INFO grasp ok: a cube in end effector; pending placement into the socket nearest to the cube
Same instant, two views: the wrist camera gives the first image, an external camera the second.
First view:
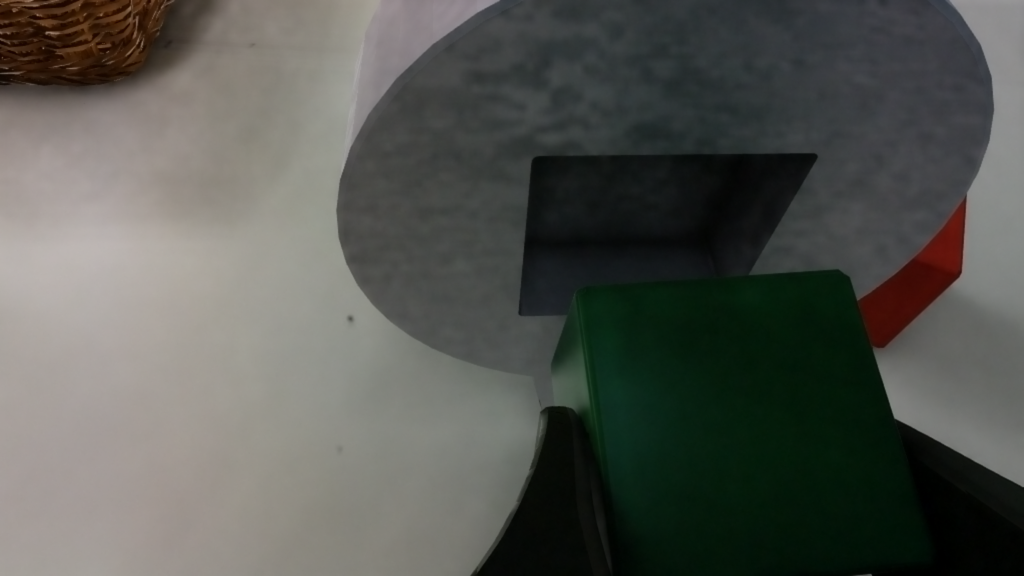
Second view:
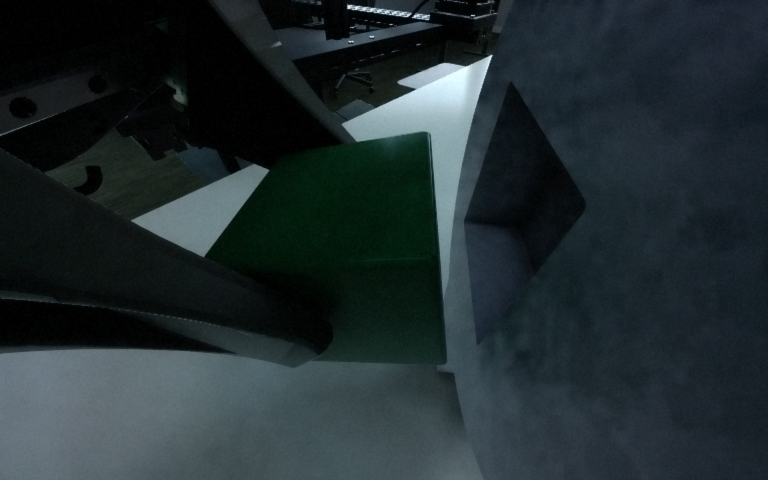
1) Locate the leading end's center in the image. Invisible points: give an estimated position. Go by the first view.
(675, 322)

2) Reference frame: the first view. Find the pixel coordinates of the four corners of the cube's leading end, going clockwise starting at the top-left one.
(575, 284), (849, 265), (744, 348), (549, 362)

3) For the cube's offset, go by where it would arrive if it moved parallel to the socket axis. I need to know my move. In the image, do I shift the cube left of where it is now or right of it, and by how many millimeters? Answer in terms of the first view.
Left of it, 2.3 mm

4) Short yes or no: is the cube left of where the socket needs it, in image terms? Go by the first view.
No

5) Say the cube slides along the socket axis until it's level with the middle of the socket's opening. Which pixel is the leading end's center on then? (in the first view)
(663, 270)

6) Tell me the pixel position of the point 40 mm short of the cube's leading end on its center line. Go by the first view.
(714, 522)

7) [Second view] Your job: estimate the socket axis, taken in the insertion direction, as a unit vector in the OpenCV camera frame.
[0.99, 0.10, -0.09]

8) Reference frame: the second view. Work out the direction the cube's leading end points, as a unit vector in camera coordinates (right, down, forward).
[0.97, -0.07, -0.22]

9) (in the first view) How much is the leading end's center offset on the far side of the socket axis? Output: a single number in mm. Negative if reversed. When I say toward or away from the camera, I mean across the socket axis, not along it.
10.2

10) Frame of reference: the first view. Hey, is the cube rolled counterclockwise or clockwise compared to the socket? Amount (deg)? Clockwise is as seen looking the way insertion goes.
Counterclockwise, 1 degree

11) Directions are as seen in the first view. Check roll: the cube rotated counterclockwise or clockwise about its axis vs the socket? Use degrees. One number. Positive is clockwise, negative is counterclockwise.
-1

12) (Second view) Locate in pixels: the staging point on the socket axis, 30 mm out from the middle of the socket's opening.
(386, 207)

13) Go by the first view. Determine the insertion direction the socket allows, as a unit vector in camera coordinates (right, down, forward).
[-0.06, -0.82, 0.57]

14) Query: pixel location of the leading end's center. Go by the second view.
(439, 248)

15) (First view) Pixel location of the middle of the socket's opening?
(646, 247)

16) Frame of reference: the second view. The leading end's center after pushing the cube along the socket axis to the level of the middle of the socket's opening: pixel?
(486, 253)

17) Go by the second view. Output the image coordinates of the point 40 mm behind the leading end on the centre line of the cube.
(314, 256)

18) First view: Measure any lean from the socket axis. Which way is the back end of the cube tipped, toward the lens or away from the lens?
Away from the lens

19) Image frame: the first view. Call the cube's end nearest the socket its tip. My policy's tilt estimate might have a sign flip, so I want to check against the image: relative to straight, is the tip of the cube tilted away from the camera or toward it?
The tip is tilted toward the camera.

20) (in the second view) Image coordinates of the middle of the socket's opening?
(493, 217)

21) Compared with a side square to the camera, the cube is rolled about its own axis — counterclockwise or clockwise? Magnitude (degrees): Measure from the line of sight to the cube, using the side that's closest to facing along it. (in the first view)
Clockwise, 19 degrees

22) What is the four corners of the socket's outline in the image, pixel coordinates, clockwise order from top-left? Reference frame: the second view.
(510, 79), (588, 205), (477, 347), (463, 221)

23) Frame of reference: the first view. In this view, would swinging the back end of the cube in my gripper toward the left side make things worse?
Yes

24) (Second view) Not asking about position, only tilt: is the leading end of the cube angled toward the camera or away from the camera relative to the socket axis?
Toward

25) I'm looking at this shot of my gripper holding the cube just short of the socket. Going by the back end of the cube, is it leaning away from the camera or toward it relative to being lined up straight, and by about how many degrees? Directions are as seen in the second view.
Away from the camera, 7°

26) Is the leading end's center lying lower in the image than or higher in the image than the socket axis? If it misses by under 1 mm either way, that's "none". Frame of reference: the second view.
Lower

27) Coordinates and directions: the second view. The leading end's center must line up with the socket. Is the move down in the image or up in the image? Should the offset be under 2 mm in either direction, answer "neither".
Up
